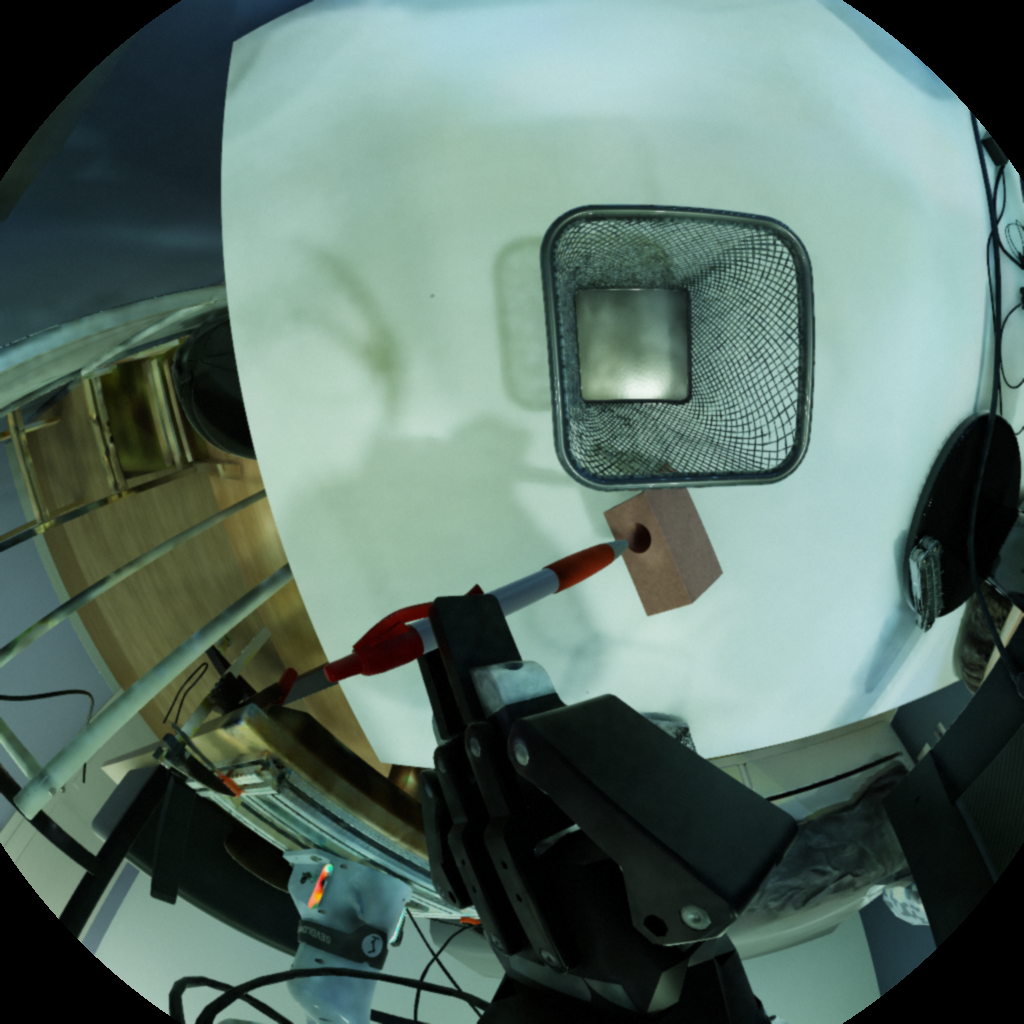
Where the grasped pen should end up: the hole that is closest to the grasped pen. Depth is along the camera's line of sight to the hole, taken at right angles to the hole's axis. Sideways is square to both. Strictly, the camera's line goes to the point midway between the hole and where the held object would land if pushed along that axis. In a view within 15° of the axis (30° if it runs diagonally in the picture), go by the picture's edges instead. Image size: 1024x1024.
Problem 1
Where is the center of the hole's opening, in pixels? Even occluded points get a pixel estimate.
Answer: [637, 538]

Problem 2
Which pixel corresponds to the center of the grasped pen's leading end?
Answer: [625, 544]

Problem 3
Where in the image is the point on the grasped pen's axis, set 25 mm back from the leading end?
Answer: [595, 558]

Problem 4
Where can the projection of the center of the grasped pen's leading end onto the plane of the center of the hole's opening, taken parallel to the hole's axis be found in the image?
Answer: [629, 541]

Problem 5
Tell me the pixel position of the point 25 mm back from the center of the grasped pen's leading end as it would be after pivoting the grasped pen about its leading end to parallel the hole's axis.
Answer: [595, 558]

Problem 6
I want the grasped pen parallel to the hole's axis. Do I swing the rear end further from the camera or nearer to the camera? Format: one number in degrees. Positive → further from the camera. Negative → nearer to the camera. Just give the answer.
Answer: 0

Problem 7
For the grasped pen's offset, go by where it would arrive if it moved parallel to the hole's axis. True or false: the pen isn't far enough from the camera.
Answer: False
